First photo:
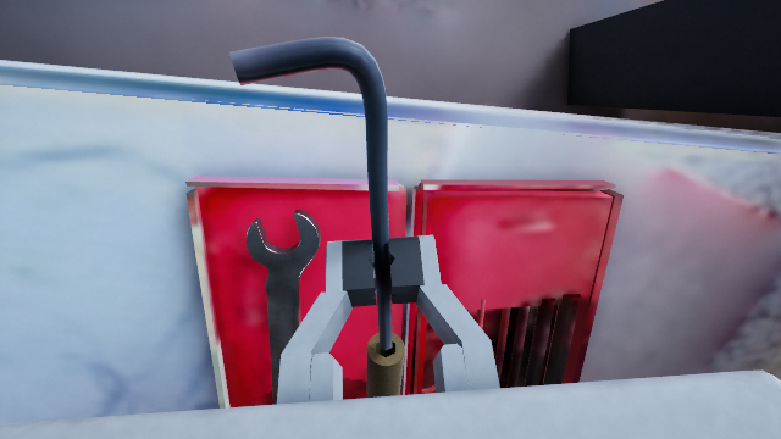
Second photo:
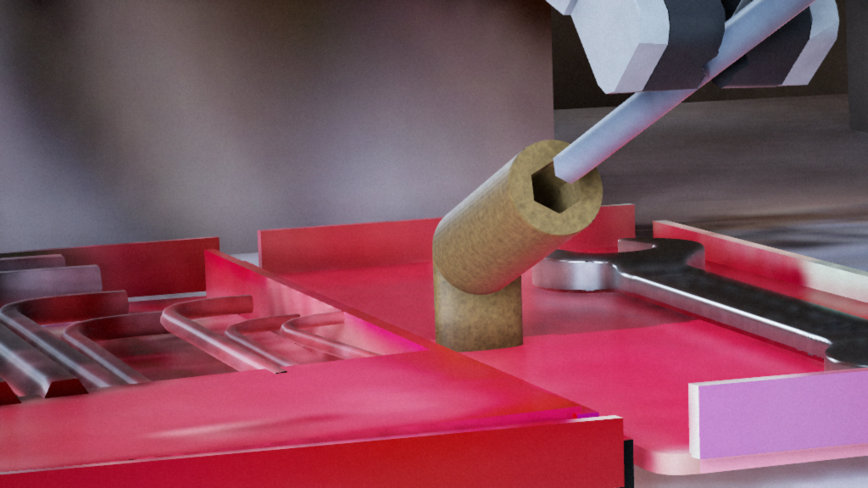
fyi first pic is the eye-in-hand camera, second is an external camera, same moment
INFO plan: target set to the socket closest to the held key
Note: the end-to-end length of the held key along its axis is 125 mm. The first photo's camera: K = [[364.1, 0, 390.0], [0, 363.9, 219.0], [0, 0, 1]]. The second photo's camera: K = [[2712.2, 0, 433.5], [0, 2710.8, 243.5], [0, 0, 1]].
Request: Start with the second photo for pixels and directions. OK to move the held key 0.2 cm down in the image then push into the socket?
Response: Not yet. Tilt the held key's tail end 3.4 deg left and 2.1 deg down in the image, pivoting on its leading end. Then make that move, and slide it straight in.
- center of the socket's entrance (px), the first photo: [385, 348]
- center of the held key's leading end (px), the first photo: [385, 344]
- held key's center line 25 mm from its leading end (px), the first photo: [384, 310]
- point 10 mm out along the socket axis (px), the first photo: [386, 335]
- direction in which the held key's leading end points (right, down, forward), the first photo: [0.02, 0.75, 0.66]
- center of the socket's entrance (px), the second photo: [556, 187]
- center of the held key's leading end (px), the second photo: [568, 166]
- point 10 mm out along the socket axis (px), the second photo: [576, 171]
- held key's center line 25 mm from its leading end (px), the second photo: [630, 119]
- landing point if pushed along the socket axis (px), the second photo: [556, 176]
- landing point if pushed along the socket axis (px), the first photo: [385, 351]
